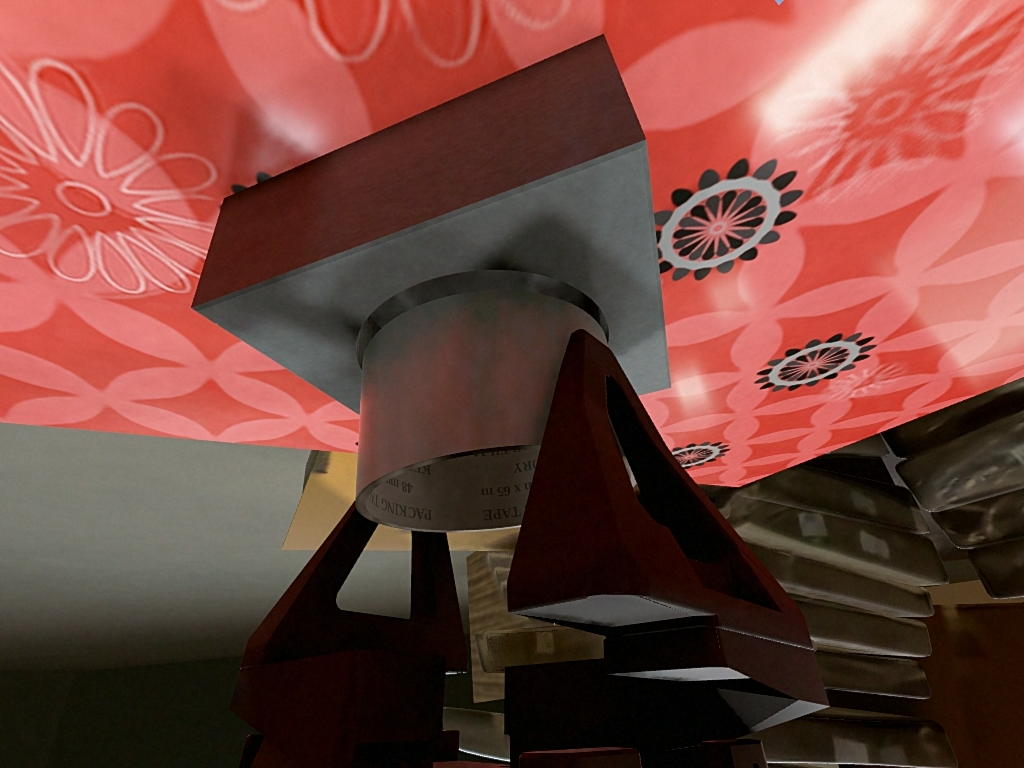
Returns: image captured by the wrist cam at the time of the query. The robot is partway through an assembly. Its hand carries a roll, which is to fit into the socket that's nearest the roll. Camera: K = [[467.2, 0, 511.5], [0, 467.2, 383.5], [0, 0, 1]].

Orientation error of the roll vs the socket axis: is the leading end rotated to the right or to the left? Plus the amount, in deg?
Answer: Left, 0.6°
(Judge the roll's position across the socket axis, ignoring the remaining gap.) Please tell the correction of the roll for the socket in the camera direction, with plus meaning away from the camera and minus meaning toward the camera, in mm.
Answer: -4 mm
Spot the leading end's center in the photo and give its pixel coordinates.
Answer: (487, 370)
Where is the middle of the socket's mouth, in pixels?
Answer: (485, 357)
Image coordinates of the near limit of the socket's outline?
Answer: (477, 270)
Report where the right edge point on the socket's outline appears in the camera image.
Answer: (607, 347)
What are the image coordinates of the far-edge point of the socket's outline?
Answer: (490, 412)
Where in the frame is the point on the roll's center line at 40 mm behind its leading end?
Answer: (499, 482)
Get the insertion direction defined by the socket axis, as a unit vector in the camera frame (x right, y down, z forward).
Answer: [-0.10, -0.86, 0.49]
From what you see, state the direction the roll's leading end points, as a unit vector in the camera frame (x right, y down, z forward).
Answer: [-0.11, -0.87, 0.49]
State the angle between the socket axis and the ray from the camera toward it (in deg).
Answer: 56.9°
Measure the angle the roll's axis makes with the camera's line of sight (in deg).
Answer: 58.8°
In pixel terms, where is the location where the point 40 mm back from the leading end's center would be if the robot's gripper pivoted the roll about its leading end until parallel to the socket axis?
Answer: (498, 482)
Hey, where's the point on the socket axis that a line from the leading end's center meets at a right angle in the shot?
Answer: (486, 365)
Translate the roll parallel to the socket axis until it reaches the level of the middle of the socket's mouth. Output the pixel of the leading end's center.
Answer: (487, 363)
